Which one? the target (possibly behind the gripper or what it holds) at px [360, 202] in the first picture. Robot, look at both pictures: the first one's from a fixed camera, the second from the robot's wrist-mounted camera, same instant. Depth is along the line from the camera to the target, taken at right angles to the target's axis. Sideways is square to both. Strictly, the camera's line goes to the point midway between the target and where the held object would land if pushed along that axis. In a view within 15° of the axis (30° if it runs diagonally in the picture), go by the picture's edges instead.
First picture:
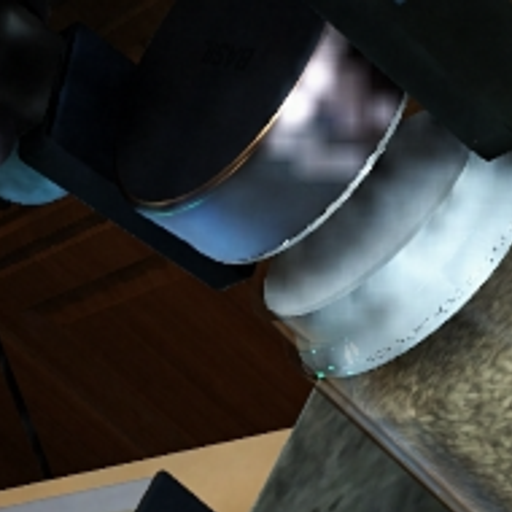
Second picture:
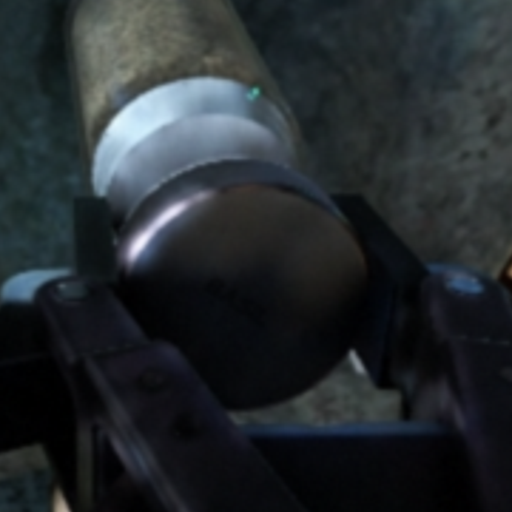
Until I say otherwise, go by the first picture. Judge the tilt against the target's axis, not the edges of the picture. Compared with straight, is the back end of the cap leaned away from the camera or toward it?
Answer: Toward the camera

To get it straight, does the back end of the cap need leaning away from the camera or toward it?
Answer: Away from the camera

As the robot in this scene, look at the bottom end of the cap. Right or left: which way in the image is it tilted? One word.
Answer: right

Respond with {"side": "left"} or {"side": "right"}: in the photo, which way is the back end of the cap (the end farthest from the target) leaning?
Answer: {"side": "left"}

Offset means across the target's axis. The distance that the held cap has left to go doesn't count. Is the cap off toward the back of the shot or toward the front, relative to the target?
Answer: Toward the back

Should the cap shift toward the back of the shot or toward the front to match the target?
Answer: Toward the front
